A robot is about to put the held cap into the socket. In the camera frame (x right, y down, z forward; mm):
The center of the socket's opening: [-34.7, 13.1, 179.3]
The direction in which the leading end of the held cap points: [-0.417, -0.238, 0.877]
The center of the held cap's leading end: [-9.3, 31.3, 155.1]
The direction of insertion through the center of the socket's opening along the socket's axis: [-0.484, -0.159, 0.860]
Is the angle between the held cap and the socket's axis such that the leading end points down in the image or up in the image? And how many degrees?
Up, 4°

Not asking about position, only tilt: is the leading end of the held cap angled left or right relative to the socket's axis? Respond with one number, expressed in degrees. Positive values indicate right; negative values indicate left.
4

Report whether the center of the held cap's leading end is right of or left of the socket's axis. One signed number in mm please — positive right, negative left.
9.1

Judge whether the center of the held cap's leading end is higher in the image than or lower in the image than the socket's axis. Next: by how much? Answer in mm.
Lower, 13.5 mm
